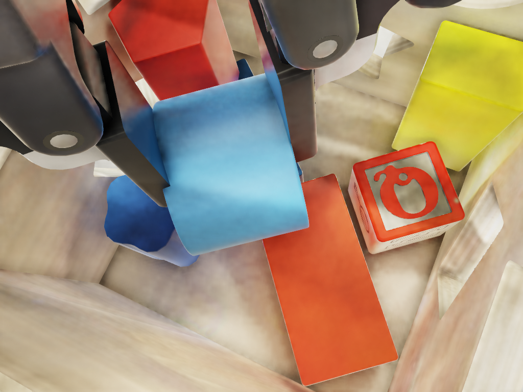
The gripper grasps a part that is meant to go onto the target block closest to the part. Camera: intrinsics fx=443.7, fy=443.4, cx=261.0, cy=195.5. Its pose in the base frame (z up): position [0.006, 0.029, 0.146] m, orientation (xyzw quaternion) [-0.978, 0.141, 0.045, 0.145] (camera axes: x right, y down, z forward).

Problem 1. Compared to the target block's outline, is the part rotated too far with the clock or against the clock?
with

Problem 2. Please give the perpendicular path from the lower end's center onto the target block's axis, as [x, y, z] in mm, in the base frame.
[14.3, -29.7, 0.0]

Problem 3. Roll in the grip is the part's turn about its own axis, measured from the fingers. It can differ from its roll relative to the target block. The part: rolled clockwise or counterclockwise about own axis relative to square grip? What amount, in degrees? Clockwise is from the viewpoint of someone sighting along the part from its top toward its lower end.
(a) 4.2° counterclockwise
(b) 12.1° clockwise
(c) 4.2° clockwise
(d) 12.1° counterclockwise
c

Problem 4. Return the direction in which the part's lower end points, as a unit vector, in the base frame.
[-0.01, 0.06, -1.00]

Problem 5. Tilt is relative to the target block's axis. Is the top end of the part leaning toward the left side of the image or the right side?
Right side

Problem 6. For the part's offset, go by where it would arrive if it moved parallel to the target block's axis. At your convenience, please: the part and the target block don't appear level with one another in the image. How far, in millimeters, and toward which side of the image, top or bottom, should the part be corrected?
Toward the bottom, 24.9 mm

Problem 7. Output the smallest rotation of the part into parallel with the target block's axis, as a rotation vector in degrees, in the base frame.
[-4, -1, 0]

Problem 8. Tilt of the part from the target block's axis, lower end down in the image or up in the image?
Up

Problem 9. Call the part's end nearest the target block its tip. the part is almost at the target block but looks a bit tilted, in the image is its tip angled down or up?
its tip is angled up.
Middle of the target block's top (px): (319, 273)
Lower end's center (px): (232, 164)
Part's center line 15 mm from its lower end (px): (222, 145)
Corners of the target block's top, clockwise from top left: (249, 197), (335, 171), (401, 360), (302, 388)
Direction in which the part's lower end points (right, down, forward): [0.10, 0.22, 0.97]

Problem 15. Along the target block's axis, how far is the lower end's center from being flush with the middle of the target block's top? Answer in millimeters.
Can't tell exactly when looking along the axis: roughly 27 to 42 mm. A side view would settle it.
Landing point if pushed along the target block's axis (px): (252, 200)
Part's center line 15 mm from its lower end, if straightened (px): (220, 142)
